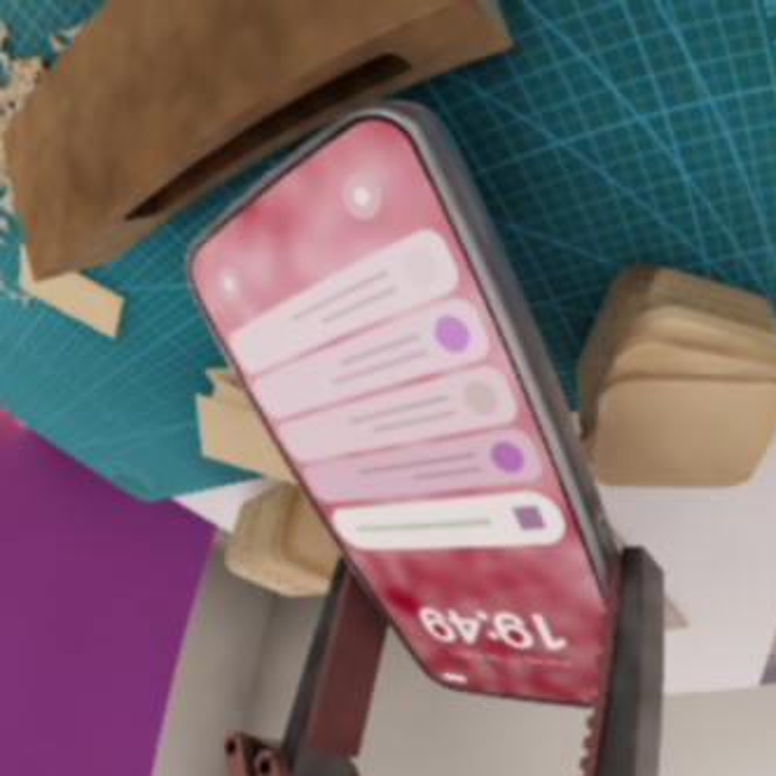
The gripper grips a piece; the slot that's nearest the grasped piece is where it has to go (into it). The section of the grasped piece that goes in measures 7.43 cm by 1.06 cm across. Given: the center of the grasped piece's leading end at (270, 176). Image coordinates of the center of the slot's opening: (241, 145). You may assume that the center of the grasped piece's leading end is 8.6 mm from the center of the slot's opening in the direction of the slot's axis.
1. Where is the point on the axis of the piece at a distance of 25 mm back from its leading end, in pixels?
(323, 284)
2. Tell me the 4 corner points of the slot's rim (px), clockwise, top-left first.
(119, 221), (389, 51), (418, 66), (155, 215)
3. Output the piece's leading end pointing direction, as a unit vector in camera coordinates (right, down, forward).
[-0.41, -0.84, -0.36]
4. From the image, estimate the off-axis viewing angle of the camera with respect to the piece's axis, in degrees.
76
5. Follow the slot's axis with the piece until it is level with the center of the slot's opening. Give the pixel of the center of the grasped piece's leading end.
(259, 139)
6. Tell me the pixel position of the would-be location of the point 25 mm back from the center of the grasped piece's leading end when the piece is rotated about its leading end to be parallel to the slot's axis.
(307, 291)
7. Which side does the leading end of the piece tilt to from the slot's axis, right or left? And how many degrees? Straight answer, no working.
8° left
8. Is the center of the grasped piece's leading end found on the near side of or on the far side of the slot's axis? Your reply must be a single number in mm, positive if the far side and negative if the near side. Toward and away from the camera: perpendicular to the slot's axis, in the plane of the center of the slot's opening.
0
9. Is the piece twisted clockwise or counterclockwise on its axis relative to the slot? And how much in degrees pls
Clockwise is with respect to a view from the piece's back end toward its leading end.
10° counterclockwise
